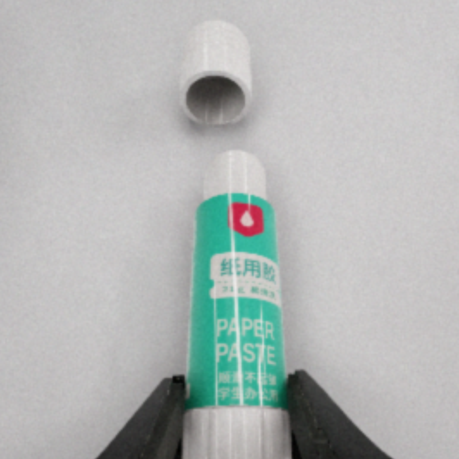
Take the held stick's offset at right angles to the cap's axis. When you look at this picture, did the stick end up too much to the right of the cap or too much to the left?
right
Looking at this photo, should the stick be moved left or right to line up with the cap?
It should be moved left.
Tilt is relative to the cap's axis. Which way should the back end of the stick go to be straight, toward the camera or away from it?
Away from the camera, by 3°.
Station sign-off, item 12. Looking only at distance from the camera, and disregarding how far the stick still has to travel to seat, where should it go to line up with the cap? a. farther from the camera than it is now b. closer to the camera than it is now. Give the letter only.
b
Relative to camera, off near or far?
Far
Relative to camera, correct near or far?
Near
